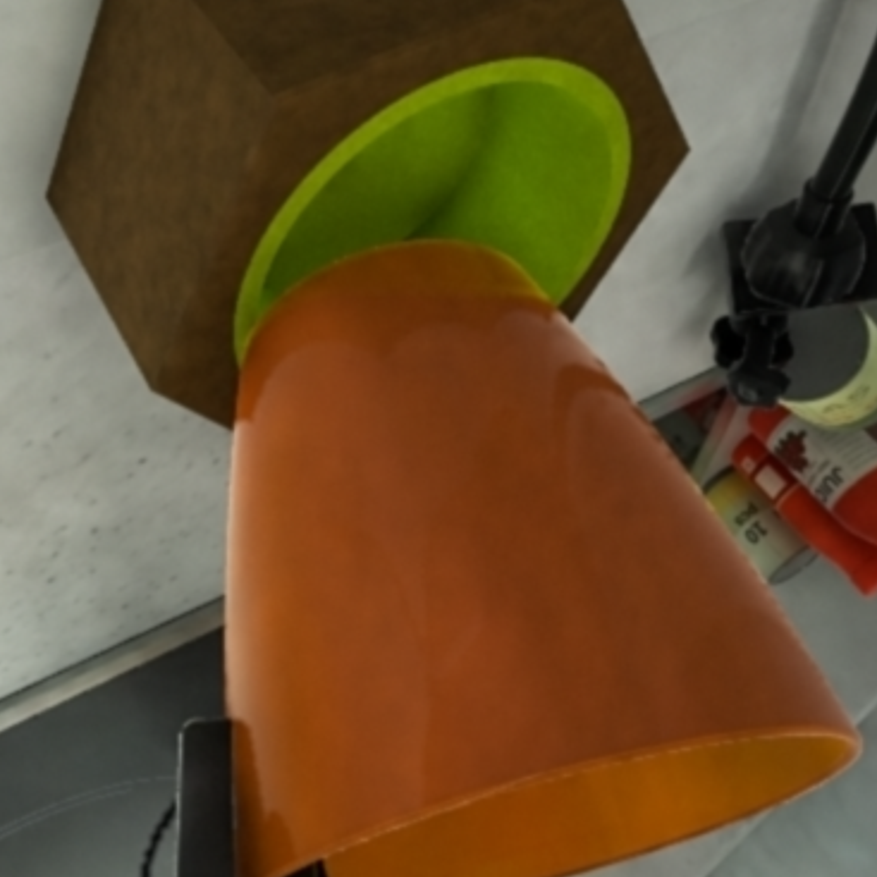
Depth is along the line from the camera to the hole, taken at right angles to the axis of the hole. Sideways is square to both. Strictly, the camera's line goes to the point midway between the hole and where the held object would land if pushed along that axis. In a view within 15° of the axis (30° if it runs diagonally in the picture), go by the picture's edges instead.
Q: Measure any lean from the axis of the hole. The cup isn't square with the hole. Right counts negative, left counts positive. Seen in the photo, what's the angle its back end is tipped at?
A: 16°
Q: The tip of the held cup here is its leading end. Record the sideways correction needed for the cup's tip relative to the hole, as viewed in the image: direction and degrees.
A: Left, 16°
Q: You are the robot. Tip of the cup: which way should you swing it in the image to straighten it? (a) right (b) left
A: b
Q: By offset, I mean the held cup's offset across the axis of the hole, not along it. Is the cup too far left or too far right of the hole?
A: left
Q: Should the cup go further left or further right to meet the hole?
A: right
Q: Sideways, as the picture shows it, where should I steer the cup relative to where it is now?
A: Further right
